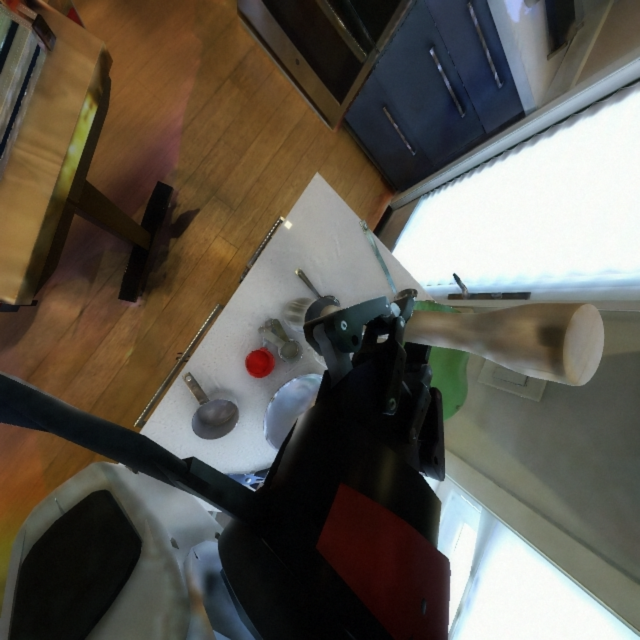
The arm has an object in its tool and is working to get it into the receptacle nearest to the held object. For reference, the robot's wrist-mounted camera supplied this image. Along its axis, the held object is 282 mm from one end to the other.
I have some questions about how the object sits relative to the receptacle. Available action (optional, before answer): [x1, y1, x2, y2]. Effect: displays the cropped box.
[260, 280, 360, 380]
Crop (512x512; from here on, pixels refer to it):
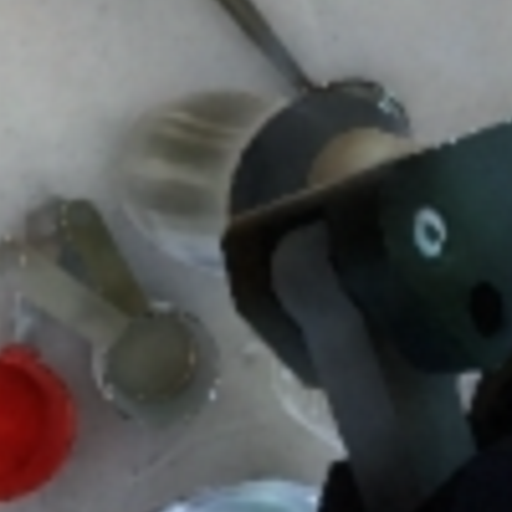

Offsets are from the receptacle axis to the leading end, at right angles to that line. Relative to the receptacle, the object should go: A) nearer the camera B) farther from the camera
A

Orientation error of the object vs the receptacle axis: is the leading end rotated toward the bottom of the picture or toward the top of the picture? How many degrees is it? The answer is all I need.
down, 1.1 deg
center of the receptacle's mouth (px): (334, 205)
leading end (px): (362, 188)
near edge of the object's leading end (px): (307, 177)
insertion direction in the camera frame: [-0.42, -0.10, 0.90]
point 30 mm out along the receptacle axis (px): (375, 214)
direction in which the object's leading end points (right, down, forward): [-0.34, -0.06, 0.94]

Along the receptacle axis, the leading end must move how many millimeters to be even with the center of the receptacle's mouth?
Hard to tell at this size: about 0 to 18 mm. A closer look would settle it.
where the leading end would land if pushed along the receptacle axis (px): (356, 187)
